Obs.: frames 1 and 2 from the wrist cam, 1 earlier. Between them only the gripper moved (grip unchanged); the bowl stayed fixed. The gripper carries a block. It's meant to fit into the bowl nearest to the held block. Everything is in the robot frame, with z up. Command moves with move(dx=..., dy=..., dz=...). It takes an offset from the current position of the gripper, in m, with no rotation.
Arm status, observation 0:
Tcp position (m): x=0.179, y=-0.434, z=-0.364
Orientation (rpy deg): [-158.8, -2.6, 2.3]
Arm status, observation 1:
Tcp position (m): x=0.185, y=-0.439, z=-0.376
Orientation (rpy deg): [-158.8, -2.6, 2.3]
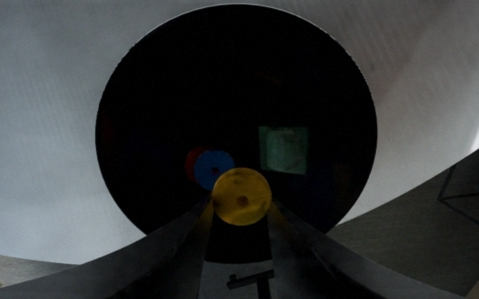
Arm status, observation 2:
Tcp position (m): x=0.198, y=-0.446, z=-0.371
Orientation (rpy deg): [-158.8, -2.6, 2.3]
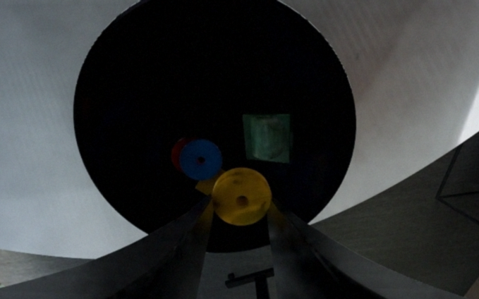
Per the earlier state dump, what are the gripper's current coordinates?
x=0.198, y=-0.446, z=-0.371
